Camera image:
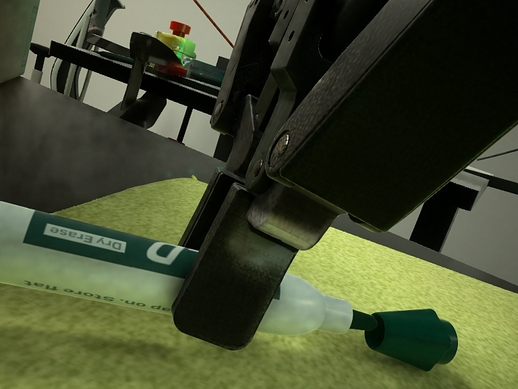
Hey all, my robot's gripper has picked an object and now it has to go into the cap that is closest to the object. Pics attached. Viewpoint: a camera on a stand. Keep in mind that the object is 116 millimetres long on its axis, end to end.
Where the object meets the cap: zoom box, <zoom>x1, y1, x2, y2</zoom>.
<zoom>220, 149, 460, 389</zoom>
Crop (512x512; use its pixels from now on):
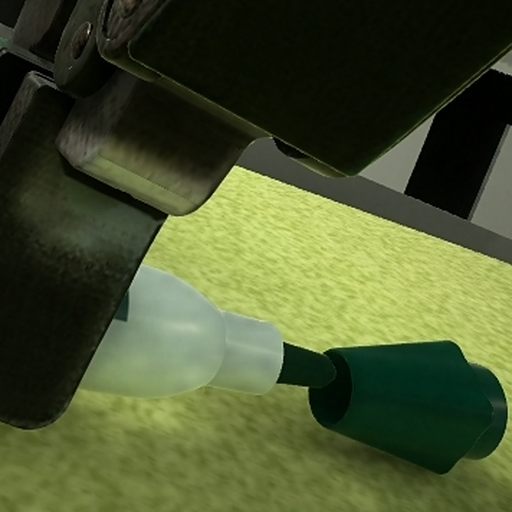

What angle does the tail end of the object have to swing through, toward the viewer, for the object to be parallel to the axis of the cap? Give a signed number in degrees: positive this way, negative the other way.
-1.4

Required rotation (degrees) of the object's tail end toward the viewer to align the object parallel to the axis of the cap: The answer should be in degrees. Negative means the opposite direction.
-1.4

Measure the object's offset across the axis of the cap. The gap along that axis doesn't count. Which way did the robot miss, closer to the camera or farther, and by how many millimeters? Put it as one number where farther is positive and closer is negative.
-12 mm

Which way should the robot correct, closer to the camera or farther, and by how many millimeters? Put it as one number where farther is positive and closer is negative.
+12 mm

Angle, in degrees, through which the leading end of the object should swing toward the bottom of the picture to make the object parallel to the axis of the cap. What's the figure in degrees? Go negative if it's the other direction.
-2.3

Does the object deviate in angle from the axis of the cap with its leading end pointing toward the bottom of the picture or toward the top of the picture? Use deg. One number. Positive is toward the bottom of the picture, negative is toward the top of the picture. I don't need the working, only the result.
2.3

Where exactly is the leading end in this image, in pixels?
[333, 373]

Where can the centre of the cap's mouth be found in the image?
[330, 388]

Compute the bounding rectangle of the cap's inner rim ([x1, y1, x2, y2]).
[309, 351, 351, 425]

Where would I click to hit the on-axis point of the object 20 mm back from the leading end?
[213, 347]

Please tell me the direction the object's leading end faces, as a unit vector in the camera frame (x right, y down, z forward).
[0.90, 0.27, 0.34]

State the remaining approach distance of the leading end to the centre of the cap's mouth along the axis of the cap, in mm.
8 mm

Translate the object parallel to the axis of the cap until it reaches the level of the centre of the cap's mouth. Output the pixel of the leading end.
[379, 381]

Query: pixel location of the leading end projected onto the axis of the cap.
[286, 381]
